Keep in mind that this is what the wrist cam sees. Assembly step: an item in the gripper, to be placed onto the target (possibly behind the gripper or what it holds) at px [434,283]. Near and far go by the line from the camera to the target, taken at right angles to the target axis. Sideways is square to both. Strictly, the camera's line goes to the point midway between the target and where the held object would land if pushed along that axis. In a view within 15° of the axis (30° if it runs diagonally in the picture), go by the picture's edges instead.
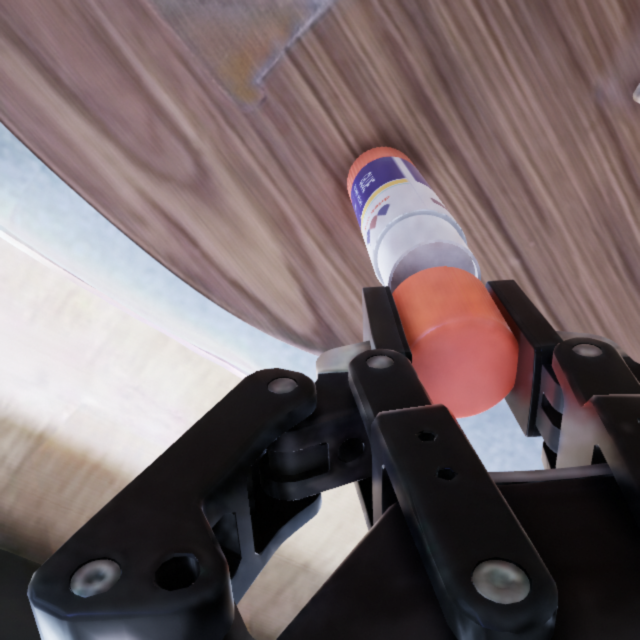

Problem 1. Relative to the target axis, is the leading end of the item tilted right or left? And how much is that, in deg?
Right, 1.1 deg
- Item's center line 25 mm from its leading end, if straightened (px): [462, 366]
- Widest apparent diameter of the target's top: 96 px
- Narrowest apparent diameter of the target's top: 84 px
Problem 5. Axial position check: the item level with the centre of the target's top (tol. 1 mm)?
No
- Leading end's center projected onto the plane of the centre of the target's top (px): [432, 304]
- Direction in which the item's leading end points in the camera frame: [-0.06, -0.48, 0.87]
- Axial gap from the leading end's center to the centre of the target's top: 6.2 mm
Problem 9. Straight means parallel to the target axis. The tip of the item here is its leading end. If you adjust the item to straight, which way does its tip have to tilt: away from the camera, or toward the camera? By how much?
Away from the camera, 2.0 degrees
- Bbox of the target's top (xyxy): [387, 239, 481, 325]
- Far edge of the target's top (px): [452, 320]
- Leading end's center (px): [437, 315]
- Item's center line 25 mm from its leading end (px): [461, 370]
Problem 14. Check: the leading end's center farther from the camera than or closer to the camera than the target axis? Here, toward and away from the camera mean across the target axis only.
Farther
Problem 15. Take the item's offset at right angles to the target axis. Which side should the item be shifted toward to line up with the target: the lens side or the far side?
the lens side
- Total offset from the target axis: 5.9 mm
